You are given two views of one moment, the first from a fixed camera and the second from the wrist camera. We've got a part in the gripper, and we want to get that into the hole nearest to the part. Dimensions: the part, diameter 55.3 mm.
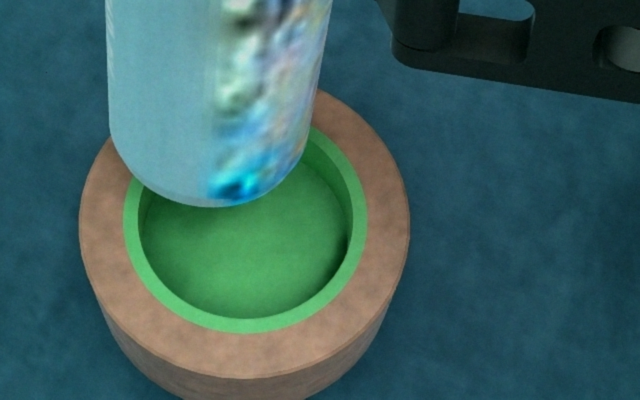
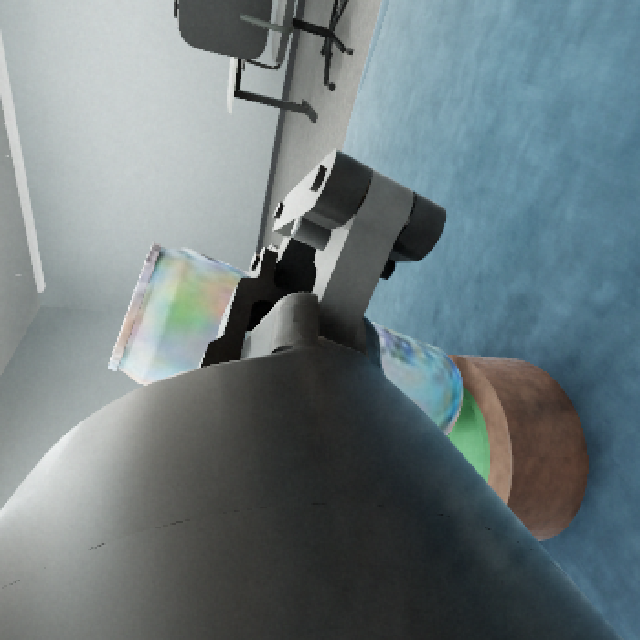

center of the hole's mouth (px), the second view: [443, 445]
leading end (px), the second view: [426, 400]

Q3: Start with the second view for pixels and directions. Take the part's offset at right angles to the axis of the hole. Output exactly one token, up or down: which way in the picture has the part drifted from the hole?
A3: up
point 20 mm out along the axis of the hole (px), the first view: [246, 186]
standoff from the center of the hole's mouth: 8.3 mm
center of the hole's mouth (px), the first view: [246, 215]

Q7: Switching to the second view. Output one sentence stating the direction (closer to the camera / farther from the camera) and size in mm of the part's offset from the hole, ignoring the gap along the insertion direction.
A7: The part is 1.4 mm farther from the camera.
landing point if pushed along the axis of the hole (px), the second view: [440, 400]
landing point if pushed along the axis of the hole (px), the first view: [209, 151]
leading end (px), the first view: [208, 138]

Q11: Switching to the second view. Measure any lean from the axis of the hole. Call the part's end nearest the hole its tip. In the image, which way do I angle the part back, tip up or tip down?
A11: Tip up

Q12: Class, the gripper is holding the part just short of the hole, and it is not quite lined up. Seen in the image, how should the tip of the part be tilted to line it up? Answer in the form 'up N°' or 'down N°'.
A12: up 12°

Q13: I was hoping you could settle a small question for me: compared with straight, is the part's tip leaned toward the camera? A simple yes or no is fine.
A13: No

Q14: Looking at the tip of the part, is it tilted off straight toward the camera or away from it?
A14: Away
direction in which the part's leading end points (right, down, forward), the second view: [0.86, 0.31, 0.40]
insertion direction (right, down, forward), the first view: [-0.07, 0.40, 0.92]
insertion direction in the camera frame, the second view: [0.95, 0.07, 0.29]
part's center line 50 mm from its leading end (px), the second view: [346, 374]
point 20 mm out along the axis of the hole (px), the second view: [409, 445]
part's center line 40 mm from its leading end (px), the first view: [216, 34]
